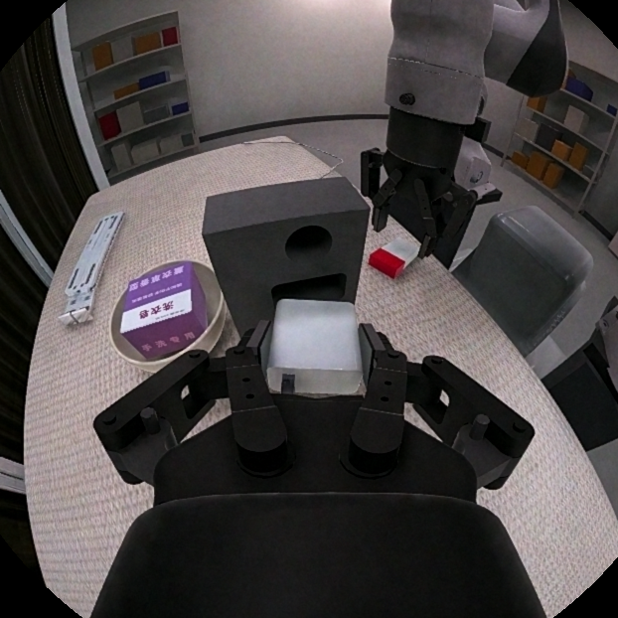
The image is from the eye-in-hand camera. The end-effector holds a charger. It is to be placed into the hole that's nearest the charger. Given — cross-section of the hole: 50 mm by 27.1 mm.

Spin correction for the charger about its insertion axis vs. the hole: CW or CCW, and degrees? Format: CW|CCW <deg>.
CCW 4.3
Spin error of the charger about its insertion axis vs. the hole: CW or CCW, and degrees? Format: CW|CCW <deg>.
CW 4.3
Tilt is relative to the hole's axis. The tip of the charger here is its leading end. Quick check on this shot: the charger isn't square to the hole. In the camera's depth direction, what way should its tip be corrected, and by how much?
Toward the camera, 10.8°
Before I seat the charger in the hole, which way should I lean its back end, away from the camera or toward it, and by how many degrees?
Away from the camera, by 10.8 degrees.
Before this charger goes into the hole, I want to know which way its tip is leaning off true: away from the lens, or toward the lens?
Away from the lens
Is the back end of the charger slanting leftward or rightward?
It slants leftward.
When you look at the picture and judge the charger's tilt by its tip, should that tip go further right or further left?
The tip should go further left.
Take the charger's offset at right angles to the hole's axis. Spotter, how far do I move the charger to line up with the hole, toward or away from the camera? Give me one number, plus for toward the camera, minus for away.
+4.7 mm
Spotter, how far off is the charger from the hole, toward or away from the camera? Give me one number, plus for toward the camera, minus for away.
-4.7 mm
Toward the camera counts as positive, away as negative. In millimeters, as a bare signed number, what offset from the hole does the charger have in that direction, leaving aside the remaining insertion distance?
-4.7
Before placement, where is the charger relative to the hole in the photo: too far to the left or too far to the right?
It's too far to the left.
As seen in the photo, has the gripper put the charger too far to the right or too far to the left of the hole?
It has put it too far to the left.
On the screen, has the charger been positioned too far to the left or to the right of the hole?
It has been positioned too far to the left.
